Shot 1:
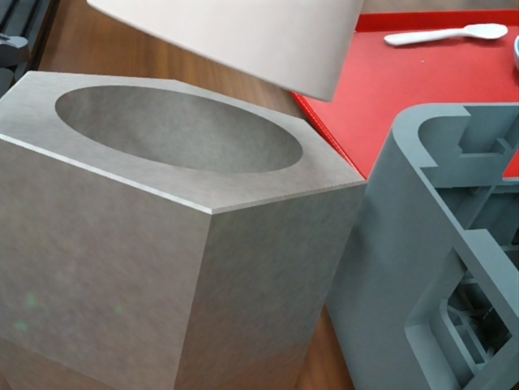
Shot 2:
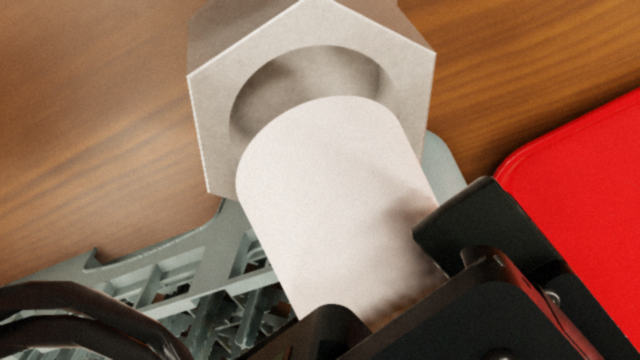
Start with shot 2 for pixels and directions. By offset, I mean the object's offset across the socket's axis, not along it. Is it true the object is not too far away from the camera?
No

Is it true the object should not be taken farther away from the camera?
Yes

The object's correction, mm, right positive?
3.2 mm

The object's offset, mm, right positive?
-3.2 mm

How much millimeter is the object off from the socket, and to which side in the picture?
3.2 mm to the left

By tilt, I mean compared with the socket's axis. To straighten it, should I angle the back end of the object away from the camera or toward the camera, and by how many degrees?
Toward the camera, 8 degrees

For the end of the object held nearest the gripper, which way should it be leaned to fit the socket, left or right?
left

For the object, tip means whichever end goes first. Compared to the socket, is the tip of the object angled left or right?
Left.
